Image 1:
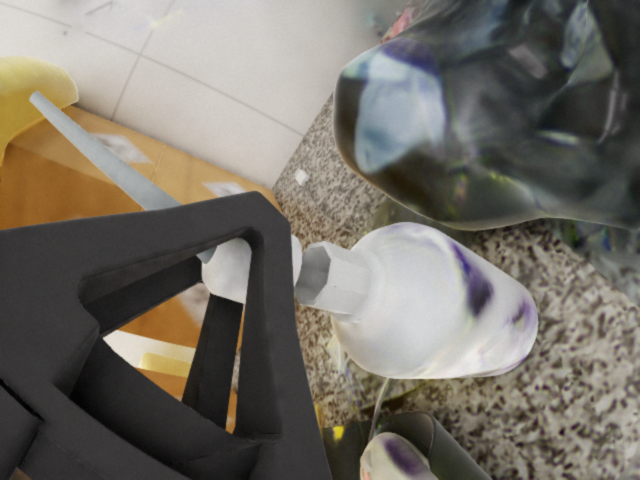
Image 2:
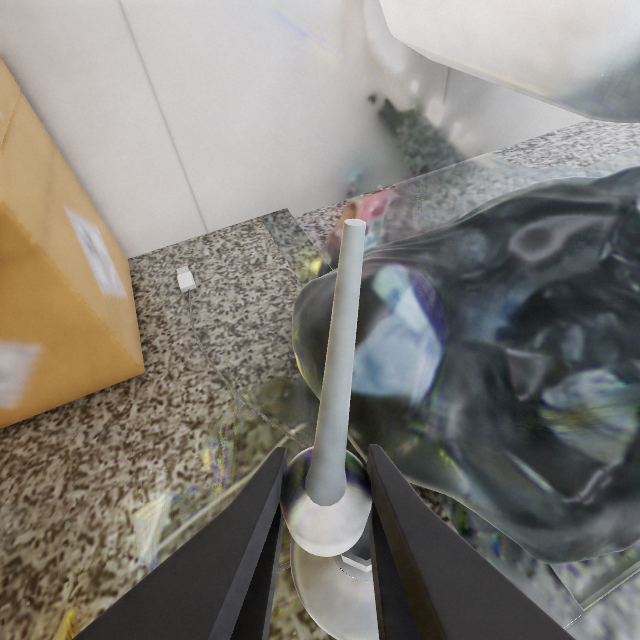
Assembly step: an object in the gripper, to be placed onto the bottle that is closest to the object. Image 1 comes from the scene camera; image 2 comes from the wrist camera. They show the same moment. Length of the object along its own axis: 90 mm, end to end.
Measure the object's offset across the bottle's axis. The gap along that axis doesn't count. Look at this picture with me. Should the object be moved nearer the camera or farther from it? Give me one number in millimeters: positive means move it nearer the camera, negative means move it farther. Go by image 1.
+11.8 mm
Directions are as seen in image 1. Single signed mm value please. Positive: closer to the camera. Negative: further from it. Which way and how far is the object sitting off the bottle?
-11.8
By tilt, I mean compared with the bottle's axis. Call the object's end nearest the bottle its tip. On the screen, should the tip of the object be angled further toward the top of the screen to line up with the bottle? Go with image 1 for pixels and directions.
Yes
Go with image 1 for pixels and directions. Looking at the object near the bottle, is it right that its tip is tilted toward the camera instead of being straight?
No
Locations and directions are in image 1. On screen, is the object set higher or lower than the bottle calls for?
lower
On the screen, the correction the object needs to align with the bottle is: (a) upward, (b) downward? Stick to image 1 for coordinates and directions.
(a) upward
